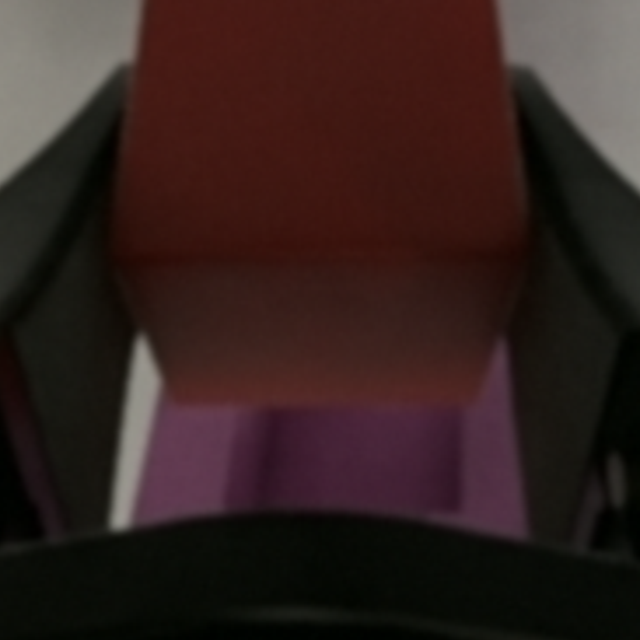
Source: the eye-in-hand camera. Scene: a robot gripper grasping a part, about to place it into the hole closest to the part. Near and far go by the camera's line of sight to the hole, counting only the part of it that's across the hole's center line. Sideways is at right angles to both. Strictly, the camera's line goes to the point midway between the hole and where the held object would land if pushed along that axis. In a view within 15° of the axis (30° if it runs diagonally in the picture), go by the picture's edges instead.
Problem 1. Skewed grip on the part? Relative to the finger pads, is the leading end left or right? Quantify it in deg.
0°
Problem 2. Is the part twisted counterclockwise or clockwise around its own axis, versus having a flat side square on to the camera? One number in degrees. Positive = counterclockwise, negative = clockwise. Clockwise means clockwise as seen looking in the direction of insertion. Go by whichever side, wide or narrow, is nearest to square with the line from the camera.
-1
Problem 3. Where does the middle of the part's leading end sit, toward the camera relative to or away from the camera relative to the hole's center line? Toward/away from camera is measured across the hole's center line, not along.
toward
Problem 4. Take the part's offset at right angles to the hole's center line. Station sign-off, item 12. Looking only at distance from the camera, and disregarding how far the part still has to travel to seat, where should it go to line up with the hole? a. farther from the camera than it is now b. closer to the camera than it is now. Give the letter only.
a
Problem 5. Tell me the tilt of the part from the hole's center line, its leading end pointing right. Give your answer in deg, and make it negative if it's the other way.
-10
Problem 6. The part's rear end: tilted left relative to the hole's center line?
no
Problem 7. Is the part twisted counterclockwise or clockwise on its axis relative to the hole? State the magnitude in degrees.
counterclockwise, 5°
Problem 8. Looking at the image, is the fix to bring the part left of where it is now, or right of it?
The fix is to bring it left.
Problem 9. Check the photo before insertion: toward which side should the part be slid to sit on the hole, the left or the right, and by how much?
The left, 6.0 mm
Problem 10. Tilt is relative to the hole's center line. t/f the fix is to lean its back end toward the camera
false
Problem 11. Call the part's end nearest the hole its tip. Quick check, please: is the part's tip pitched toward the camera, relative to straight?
No
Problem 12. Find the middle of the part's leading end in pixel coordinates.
[324, 262]
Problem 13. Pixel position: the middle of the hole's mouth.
[348, 392]
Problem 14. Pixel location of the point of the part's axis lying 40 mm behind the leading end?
[319, 117]
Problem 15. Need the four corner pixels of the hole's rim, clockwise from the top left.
[257, 293], [466, 284], [460, 514], [220, 509]
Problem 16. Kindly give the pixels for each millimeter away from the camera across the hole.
4.4
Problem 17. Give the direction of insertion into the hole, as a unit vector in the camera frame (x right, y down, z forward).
[0.25, 0.62, 0.74]
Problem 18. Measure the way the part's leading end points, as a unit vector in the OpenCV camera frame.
[0.02, 0.55, 0.84]
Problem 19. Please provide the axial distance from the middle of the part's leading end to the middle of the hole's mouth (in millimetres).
55.0 mm
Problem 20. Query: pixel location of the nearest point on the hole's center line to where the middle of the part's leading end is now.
[273, 241]
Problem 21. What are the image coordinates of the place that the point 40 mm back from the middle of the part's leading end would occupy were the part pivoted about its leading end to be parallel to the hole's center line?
[249, 95]
